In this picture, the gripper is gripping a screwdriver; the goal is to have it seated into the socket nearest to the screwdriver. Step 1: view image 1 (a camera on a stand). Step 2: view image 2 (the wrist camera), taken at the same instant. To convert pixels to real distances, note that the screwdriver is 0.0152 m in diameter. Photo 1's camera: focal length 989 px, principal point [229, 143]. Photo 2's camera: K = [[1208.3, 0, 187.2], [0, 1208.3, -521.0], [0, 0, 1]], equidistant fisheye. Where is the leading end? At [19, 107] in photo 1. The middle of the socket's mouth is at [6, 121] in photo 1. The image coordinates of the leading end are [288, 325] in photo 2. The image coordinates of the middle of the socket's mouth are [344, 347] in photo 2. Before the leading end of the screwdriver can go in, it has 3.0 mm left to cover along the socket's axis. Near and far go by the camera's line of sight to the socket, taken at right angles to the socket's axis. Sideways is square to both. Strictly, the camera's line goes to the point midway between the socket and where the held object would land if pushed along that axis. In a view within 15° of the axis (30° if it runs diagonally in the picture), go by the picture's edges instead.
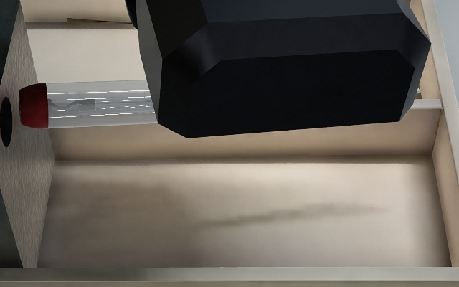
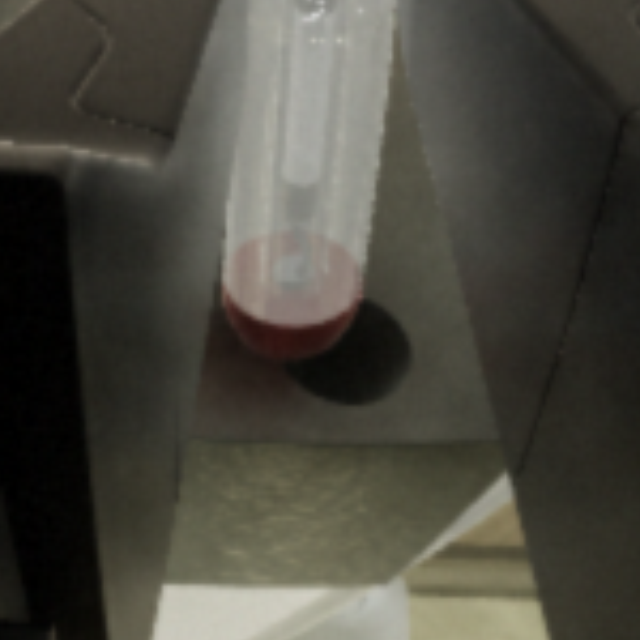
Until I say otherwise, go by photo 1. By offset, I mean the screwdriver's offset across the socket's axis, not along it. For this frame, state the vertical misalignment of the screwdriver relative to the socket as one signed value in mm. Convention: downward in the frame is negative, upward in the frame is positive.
+4.8 mm
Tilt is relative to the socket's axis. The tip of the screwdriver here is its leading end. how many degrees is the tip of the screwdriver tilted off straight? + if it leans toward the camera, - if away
+15°
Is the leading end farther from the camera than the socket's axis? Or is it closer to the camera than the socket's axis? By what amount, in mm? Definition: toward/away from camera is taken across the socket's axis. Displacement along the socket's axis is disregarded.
5.9 mm farther
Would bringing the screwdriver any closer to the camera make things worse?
No
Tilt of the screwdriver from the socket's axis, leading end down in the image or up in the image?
down
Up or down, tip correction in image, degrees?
Up 2°
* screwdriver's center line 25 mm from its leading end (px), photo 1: [96, 103]
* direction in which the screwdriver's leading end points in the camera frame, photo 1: [-0.97, 0.05, -0.24]
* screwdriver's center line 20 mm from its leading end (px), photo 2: [299, 206]
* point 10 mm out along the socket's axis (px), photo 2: [373, 303]
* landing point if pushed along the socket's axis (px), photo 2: [280, 337]
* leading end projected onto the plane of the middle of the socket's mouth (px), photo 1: [10, 107]
